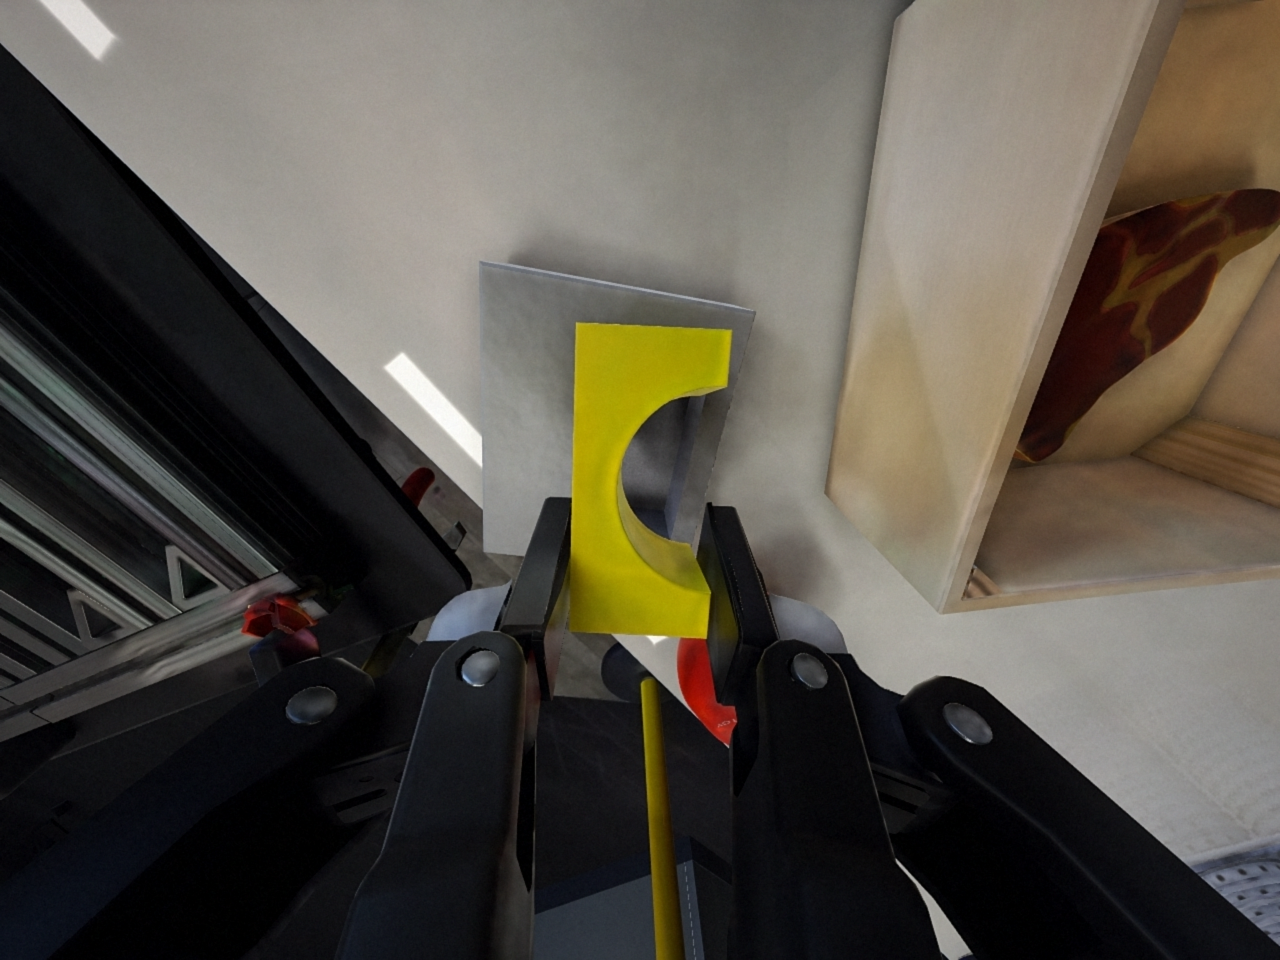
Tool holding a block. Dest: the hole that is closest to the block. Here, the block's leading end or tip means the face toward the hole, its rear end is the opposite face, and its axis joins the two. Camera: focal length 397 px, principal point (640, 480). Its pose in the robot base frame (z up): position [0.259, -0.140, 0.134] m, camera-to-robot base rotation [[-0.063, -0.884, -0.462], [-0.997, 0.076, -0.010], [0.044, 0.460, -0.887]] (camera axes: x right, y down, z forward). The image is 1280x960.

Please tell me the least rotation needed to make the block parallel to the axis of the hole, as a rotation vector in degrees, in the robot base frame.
[1, -19, 0]
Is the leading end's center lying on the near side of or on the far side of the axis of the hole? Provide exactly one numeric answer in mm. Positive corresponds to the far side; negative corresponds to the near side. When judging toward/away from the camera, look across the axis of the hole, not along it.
0
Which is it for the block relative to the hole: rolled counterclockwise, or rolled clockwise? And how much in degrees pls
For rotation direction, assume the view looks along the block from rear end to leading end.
6 degrees counterclockwise
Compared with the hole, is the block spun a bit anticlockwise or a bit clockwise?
anticlockwise
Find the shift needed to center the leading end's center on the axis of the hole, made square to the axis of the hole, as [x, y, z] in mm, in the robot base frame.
[0.2, -0.5, 0.0]
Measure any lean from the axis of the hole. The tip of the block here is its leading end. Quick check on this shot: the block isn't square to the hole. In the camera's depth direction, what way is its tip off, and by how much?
Away from the camera, 19°
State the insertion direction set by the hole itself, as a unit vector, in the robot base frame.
[0.00, 0.00, -1.00]
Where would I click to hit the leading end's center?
(642, 469)
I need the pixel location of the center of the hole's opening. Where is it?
(642, 452)
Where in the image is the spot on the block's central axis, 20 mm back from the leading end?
(643, 480)
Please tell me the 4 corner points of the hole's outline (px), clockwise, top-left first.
(605, 336), (715, 354), (670, 541), (581, 532)
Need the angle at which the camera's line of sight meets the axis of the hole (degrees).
24
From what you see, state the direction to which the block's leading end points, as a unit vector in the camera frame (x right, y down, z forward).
[-0.01, -0.16, 0.99]
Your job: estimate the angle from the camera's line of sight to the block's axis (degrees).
7
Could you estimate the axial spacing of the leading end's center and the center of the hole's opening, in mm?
11
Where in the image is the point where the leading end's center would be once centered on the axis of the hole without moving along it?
(643, 468)
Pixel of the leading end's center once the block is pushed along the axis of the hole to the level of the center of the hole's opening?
(640, 453)
